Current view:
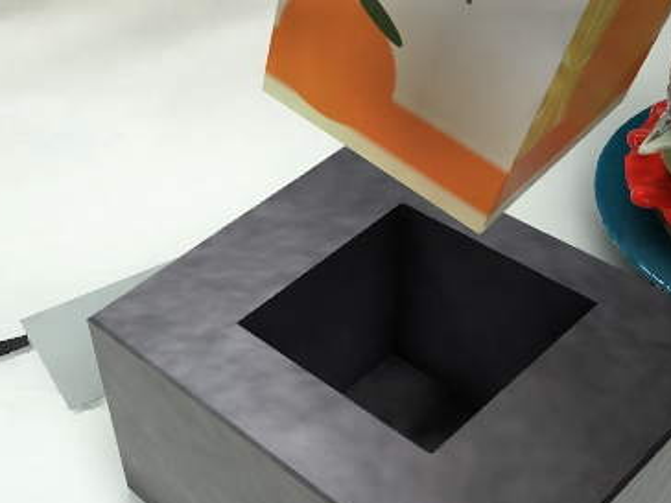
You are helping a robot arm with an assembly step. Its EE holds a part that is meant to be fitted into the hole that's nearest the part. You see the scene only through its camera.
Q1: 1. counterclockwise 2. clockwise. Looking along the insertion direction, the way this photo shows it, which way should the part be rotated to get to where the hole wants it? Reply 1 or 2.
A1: 2
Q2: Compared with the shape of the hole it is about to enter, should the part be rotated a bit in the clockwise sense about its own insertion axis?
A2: Yes
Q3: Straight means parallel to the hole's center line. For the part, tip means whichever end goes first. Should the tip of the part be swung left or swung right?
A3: It should be swung right.
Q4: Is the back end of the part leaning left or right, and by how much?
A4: Right, 13°
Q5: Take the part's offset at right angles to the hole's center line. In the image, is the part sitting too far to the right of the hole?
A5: Yes
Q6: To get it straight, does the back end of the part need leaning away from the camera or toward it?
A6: Away from the camera
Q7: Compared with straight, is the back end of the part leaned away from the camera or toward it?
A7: Toward the camera
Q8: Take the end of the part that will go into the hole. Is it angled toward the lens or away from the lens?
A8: Away from the lens
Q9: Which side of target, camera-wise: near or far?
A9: Far.
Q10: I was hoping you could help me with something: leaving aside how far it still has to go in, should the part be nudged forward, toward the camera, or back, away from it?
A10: forward
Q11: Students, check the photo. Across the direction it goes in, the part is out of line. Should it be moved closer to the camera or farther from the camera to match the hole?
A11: Closer
